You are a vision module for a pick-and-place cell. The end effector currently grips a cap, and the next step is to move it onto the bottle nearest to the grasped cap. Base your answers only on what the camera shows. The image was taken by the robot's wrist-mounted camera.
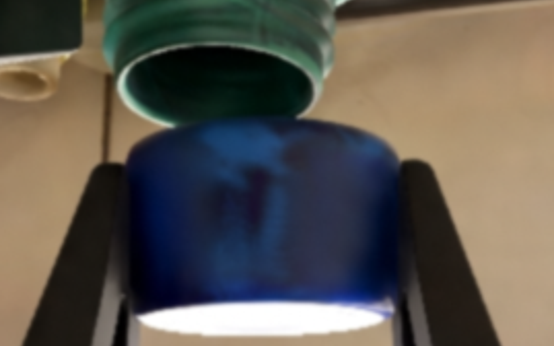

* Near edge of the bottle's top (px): (217,39)
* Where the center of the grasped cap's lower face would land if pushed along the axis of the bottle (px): (264,91)
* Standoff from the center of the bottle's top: 9.9 mm
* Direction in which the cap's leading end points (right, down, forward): [-0.02, -0.96, 0.28]
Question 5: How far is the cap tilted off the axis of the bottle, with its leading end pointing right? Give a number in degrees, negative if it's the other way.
-1
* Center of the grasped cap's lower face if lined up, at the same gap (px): (217,162)
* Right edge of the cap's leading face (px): (399,162)
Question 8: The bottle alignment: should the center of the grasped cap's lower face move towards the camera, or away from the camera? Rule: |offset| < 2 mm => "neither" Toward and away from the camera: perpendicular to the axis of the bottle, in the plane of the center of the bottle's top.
neither
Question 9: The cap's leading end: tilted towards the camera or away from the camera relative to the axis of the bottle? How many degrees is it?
Towards, 6°
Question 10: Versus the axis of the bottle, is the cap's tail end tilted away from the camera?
Yes
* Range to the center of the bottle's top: 12.5 cm
